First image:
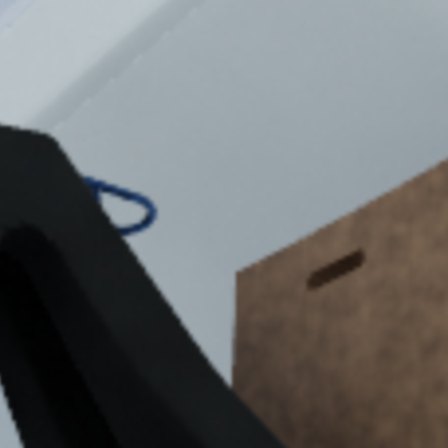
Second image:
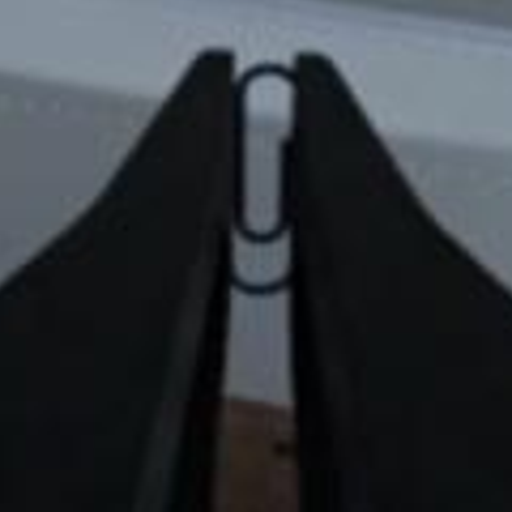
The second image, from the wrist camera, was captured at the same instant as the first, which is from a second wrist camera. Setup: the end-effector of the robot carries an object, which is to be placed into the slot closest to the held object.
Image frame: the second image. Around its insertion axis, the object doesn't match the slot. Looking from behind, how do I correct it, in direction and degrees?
Clockwise by 7°
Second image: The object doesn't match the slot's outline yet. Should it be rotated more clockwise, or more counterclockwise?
It should be rotated more clockwise.
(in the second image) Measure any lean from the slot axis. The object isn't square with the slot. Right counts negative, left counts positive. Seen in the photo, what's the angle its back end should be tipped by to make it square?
-10°
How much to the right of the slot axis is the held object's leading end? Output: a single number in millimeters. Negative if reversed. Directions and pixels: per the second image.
-10
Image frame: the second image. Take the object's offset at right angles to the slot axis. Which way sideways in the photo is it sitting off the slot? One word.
left
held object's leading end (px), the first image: (151, 223)
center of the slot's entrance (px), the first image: (335, 269)
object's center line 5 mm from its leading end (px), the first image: (113, 210)
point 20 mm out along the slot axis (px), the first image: (210, 206)
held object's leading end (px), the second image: (260, 294)
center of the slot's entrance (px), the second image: (312, 454)
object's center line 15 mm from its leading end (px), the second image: (262, 178)
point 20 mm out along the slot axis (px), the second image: (353, 327)
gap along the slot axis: 20 mm
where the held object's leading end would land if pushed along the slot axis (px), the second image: (227, 424)
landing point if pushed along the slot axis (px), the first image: (276, 283)
